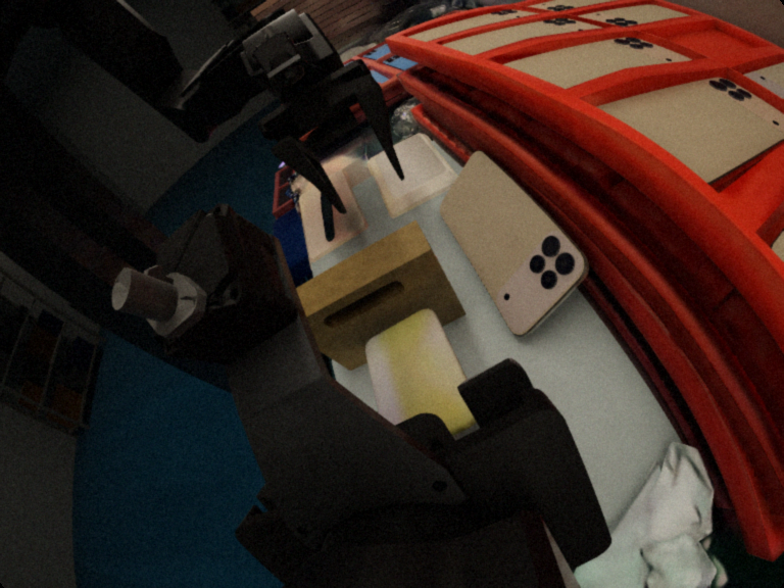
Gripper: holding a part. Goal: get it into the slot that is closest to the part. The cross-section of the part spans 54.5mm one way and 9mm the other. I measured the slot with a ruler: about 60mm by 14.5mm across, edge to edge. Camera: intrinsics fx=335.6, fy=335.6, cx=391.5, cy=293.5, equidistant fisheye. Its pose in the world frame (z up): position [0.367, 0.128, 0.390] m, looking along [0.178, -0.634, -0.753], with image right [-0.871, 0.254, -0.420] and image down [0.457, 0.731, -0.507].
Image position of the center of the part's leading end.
(398,326)
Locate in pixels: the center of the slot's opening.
(363,305)
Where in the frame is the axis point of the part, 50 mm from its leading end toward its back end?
(416,382)
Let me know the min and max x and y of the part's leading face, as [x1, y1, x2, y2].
[369, 308, 427, 343]
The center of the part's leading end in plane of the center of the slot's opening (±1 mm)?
no
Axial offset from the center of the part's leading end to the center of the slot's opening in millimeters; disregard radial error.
12.1 mm
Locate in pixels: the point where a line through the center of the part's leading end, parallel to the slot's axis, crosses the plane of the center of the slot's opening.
(393,312)
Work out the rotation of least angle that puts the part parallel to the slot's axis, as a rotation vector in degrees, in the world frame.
[-12, 0, -3]
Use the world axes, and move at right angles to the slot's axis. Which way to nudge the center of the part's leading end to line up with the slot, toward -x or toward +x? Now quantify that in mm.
+x, 12.5 mm
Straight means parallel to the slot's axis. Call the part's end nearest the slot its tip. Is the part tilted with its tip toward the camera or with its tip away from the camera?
It's tilted 12° with its tip away from the camera.
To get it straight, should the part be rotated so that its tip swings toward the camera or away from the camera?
Toward the camera
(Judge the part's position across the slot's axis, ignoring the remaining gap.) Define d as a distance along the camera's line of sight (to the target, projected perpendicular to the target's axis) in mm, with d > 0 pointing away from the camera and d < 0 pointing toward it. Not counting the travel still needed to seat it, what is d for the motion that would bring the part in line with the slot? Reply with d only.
-17.6
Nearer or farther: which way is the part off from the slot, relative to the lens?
Farther
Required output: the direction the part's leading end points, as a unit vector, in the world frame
[0.05, -0.98, -0.21]
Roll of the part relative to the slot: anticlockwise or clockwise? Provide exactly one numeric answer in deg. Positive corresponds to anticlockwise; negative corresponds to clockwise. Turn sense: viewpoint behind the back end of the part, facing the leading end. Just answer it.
1
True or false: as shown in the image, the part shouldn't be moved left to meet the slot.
False
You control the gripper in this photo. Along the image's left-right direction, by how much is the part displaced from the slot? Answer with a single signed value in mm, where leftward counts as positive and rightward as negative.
-18.5 mm
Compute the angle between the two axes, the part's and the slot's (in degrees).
12°
